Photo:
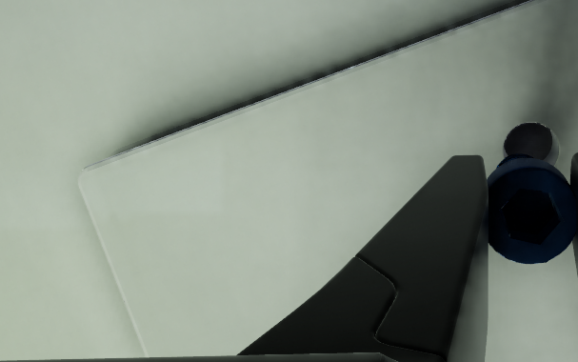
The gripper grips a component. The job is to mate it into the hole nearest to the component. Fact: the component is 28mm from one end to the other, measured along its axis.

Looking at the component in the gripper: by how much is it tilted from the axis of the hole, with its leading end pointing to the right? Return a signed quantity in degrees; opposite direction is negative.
-1
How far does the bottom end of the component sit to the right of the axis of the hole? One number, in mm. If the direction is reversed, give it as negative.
-2.1
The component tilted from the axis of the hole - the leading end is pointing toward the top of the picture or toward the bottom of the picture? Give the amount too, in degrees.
Up, 1 deg
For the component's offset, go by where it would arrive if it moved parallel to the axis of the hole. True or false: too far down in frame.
True
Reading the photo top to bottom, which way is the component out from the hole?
Toward the bottom
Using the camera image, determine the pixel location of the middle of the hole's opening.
(531, 149)
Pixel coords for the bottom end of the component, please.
(518, 178)
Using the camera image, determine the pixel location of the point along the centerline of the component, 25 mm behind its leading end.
(528, 210)
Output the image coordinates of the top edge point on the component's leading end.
(519, 152)
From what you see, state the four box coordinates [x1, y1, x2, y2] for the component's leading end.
[493, 153, 544, 202]
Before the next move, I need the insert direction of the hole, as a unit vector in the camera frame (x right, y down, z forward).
[0.05, -0.07, 1.00]
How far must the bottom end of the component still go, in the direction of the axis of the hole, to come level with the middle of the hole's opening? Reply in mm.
Hard to tell when looking along the axis: probably 0 to 9 mm. A look from the side would help.
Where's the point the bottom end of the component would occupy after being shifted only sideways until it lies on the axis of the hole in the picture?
(532, 153)
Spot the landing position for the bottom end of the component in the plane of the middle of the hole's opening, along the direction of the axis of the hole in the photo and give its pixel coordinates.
(518, 174)
